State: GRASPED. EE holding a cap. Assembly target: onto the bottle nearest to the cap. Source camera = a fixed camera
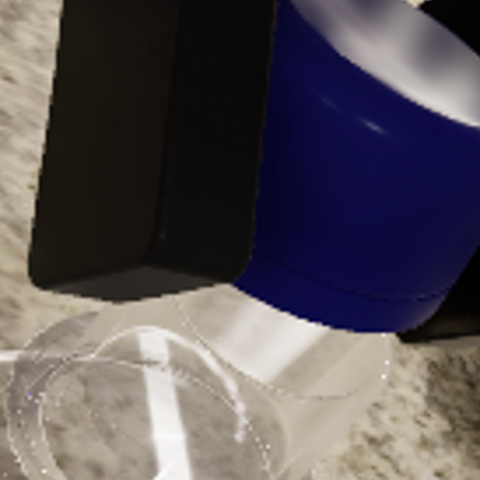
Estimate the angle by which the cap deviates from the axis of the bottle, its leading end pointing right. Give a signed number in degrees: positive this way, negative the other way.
6
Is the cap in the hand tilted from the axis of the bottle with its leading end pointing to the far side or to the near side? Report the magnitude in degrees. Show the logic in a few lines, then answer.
Leading end at (294, 221)
10 mm back along its center line: (347, 136)
If it were straight, that would be at (355, 146)
The difference has a component of 4.2 px to the far side
At about 5.47 px/mm, that's 4.2 / 5.47 = 0.8 mm
Its upper end leans asin(0.8 / 10) = 5° that way, so its leading end points to the near side
So: 5° to the near side
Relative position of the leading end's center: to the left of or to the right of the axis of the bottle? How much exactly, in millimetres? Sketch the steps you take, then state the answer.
Leading end at (294, 221), bottle at (280, 306)
Gap along the axis ≈ 8.7 mm
Pushed straight on, it lands at (245, 282)
Its miss has a component of 42.1 px left
Scale that way ≈ 10.98 px/mm
Offset = 42.1 / 10.98 = 3.8 mm
So: 3.8 mm left
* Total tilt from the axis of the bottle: 8°
